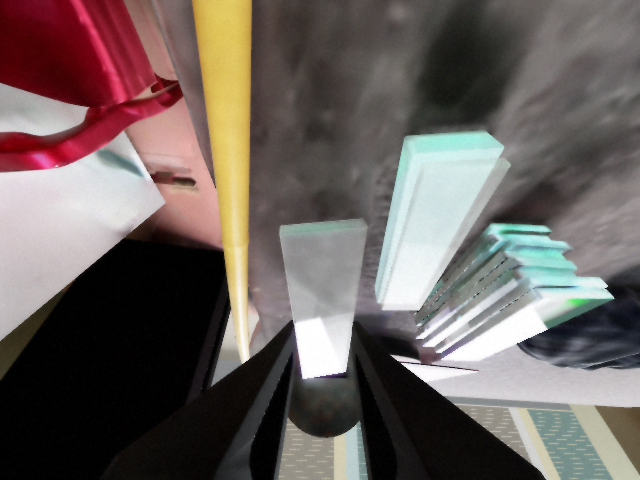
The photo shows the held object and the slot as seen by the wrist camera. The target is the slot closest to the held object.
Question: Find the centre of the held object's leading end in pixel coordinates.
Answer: (324, 371)
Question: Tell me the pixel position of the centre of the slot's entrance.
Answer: (324, 372)
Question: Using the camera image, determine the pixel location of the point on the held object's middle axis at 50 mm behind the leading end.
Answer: (323, 332)
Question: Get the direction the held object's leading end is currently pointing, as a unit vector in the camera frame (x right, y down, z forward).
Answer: [0.01, 0.80, 0.60]
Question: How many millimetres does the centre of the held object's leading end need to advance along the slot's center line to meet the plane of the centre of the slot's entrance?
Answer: Unclear from nearly end-on: roughly 0 to 13 mm. A side view would settle it.
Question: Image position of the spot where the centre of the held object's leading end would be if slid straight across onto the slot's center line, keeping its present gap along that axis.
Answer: (323, 371)
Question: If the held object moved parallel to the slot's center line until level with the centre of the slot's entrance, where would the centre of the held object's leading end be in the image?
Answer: (324, 372)
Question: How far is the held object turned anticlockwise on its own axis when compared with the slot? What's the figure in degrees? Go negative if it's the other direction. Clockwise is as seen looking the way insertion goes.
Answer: 10
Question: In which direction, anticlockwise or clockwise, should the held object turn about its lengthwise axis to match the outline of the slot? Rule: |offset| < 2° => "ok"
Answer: Clockwise
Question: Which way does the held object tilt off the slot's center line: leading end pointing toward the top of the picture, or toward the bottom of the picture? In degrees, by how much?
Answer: Down, 11°
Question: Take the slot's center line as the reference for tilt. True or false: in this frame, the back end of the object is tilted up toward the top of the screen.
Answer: True
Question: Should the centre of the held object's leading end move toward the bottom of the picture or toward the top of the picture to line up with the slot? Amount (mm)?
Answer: Up, 0.3 mm
